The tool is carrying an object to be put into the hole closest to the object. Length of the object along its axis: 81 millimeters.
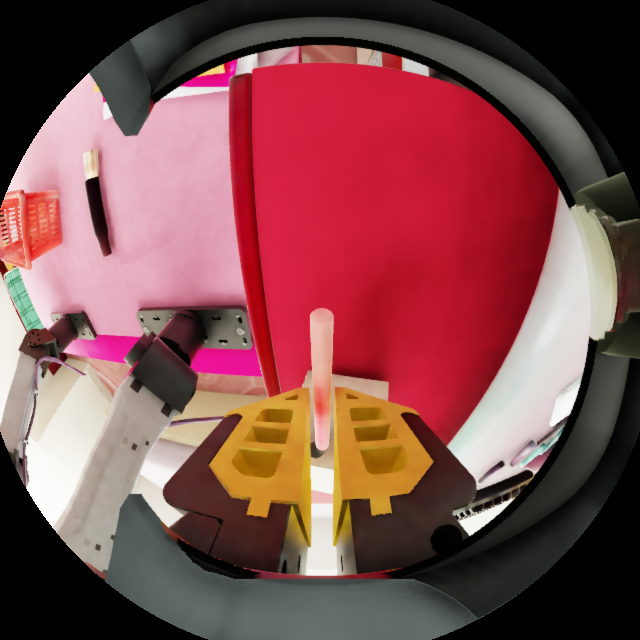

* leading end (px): [322, 444]
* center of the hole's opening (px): [315, 449]
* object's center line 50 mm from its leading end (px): [322, 385]
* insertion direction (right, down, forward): [0.01, 0.83, 0.56]
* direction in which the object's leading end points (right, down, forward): [0.01, 0.84, 0.54]
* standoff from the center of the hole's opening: 5.7 mm
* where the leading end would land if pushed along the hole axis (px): [322, 448]
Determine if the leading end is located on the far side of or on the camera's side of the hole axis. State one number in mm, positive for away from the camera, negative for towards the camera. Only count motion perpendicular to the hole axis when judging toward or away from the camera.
0.6
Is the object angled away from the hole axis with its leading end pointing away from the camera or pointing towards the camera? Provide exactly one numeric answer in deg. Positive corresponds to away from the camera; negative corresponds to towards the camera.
-1
